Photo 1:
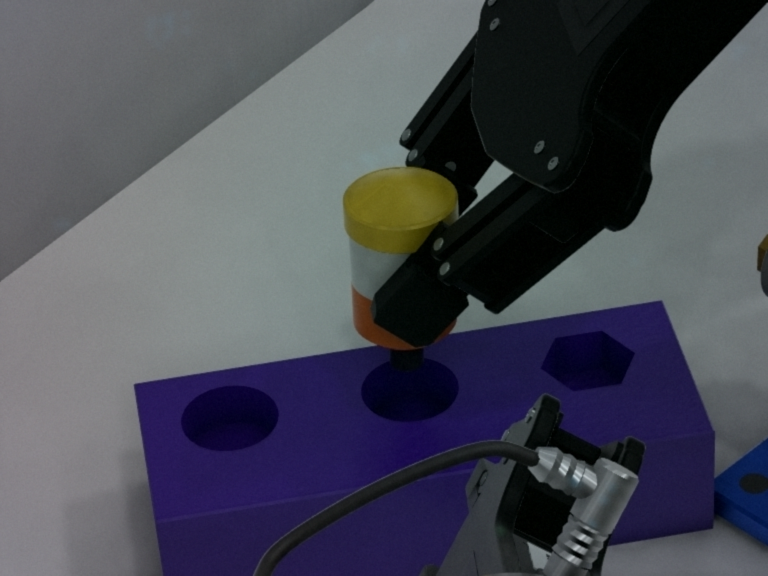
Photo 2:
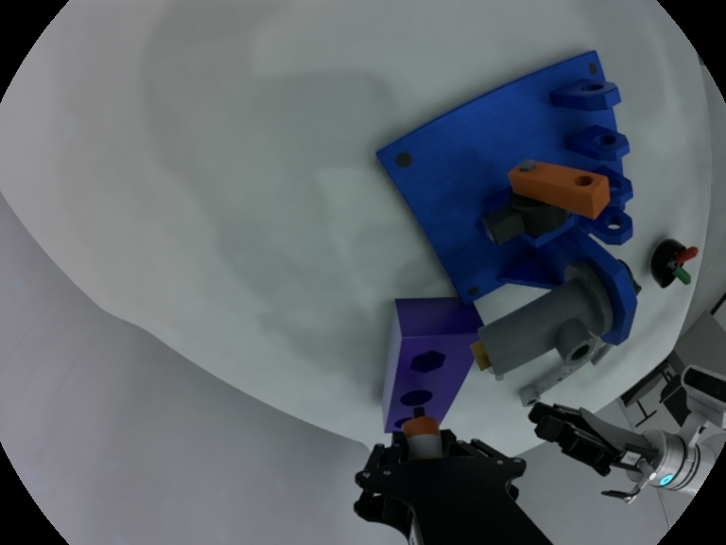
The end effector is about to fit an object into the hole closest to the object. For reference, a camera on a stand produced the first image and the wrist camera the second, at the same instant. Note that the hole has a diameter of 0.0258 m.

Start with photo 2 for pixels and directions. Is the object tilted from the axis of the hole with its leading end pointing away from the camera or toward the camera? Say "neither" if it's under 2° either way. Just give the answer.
Away

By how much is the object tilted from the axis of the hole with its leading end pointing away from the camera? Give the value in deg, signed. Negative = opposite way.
3
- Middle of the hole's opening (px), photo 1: [409, 389]
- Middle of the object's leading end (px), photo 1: [406, 363]
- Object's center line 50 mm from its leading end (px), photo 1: [400, 203]
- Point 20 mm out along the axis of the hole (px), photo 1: [405, 331]
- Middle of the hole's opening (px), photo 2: [416, 398]
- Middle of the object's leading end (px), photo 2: [418, 408]
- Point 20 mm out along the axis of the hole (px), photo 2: [420, 420]
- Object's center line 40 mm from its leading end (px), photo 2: [423, 456]
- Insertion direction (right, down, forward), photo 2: [-0.03, -0.57, 0.82]
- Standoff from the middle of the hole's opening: 9.4 mm
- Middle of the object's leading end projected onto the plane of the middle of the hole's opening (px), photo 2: [416, 398]
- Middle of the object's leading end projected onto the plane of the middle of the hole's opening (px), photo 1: [408, 389]
